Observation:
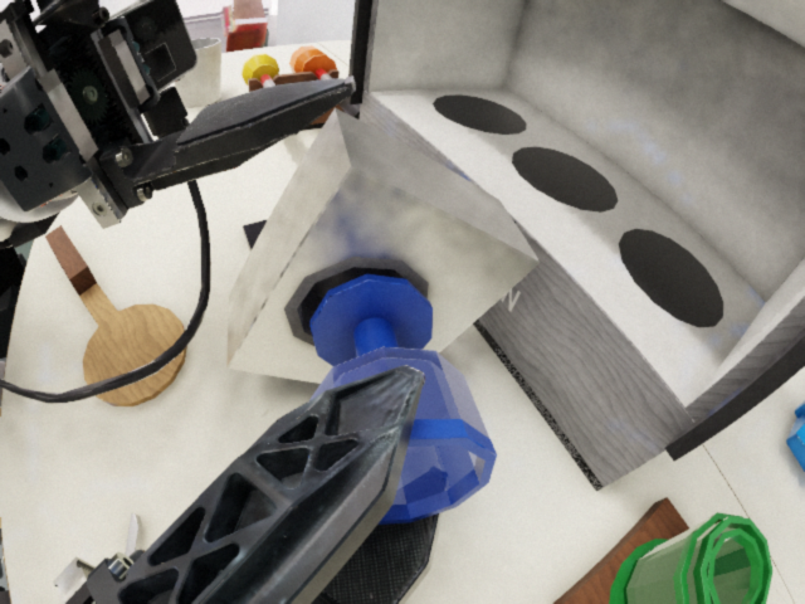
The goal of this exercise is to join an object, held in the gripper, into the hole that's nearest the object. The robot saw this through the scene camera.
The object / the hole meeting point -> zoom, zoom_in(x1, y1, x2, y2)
zoom_in(190, 160, 580, 550)
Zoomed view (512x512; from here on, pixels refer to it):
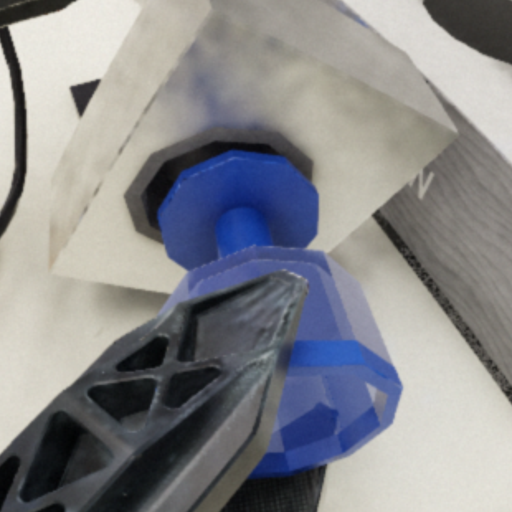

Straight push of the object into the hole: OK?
Not yet. Tilt the object's rear end 14 degrees farther from the camera, pivoting on its leading end. Move the object 3.5 mm left. Then push it straight in.

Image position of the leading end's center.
[239, 218]

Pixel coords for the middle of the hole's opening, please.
[221, 197]

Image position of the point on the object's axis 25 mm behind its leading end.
[253, 285]

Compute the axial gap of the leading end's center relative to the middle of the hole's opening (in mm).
7.8

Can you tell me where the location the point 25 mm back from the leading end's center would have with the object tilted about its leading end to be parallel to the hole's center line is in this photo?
[259, 299]

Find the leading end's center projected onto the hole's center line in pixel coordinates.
[226, 220]
